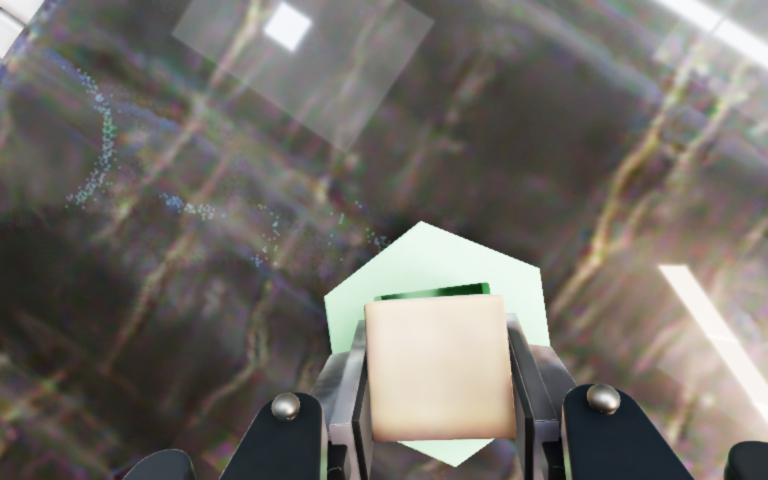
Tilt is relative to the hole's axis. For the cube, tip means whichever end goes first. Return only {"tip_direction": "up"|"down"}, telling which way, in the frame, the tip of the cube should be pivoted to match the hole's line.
{"tip_direction": "up"}
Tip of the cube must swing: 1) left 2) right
1
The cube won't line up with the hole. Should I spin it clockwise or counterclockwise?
Spin it 4° counterclockwise.
